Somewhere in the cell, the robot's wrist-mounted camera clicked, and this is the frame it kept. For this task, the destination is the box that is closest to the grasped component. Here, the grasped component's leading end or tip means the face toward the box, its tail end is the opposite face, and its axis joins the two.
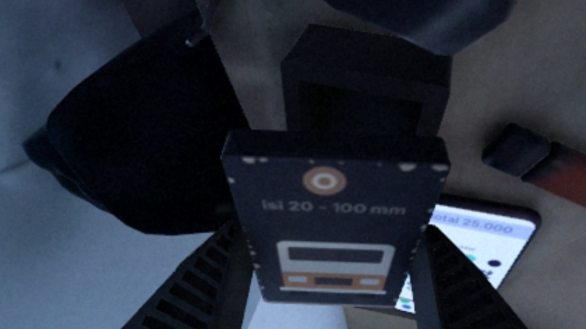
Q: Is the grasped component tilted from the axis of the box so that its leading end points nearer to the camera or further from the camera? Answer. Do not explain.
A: Further
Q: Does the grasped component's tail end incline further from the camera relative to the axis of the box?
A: No
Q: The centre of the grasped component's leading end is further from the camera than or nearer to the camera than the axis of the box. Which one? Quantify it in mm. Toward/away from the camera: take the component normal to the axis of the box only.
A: Nearer, 2.5 mm
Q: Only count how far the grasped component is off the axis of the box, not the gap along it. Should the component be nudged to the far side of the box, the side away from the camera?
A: Yes
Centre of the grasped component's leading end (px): (332, 229)
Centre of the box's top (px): (353, 166)
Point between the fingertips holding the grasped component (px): (332, 230)
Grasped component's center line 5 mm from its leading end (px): (332, 241)
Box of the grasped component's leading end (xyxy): [226, 128, 447, 288]
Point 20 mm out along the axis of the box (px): (341, 202)
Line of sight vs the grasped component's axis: 57 degrees
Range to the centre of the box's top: 15.4 cm
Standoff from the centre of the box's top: 34.8 mm
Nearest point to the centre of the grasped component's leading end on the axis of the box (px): (331, 233)
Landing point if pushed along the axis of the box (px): (354, 163)
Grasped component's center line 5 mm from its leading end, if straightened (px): (328, 241)
